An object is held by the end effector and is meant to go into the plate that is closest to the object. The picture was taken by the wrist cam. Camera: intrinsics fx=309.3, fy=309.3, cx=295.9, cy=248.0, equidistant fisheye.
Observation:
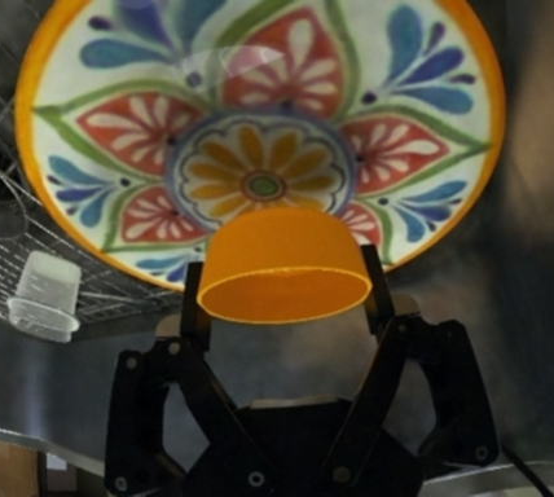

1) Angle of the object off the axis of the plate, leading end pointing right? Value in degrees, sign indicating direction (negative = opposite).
-1
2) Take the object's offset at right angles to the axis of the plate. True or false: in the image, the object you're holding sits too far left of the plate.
False
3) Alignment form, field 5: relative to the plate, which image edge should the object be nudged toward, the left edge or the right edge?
Left edge
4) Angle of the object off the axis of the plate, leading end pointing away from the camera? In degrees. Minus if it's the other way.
-5
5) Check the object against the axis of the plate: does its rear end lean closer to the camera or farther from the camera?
Farther
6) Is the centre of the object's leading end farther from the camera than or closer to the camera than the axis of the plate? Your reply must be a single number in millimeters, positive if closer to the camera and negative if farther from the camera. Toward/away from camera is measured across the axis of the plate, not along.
5.8
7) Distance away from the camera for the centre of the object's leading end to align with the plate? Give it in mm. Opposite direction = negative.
5.8
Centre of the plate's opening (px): (254, 205)
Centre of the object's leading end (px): (280, 244)
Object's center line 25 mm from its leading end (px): (284, 294)
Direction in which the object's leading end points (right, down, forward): [-0.09, -0.89, 0.45]
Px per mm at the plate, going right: 1.9
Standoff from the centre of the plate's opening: 29.1 mm
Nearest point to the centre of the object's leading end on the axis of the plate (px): (254, 251)
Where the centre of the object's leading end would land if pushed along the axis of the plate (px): (277, 197)
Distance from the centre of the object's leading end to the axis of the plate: 14.0 mm
